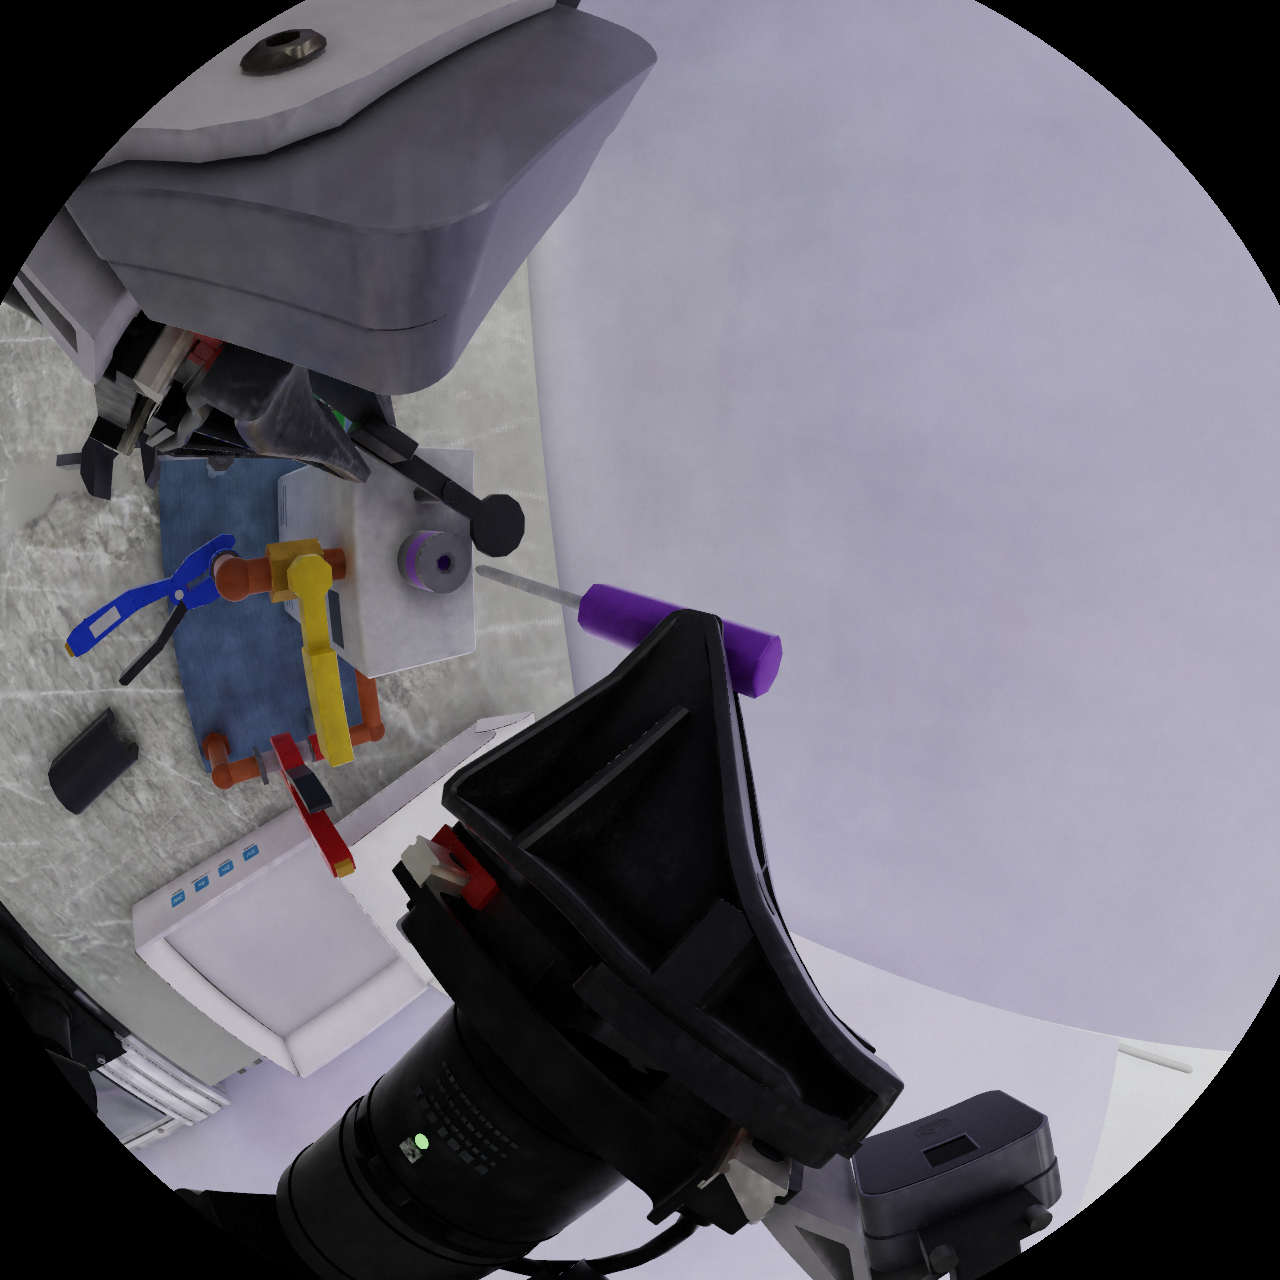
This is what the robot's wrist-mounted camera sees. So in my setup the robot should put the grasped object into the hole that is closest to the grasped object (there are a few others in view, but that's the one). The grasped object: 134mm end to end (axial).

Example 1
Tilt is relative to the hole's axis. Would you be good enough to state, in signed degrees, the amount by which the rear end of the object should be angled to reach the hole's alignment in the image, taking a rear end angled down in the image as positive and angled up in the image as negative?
-4°

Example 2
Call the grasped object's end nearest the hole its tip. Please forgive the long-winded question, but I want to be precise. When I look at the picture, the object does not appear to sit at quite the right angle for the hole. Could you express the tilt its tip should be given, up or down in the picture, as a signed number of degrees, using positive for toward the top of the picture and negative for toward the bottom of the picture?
-4°

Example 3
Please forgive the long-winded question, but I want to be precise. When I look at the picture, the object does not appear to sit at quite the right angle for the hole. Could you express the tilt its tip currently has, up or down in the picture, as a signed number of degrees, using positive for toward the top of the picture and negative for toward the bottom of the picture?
+4°

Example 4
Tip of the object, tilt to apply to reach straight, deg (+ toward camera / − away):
-2°

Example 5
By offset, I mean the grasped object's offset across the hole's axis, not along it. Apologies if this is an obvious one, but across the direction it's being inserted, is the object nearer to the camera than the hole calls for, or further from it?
further

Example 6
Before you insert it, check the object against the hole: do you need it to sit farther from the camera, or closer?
Closer

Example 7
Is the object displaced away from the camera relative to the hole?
Yes
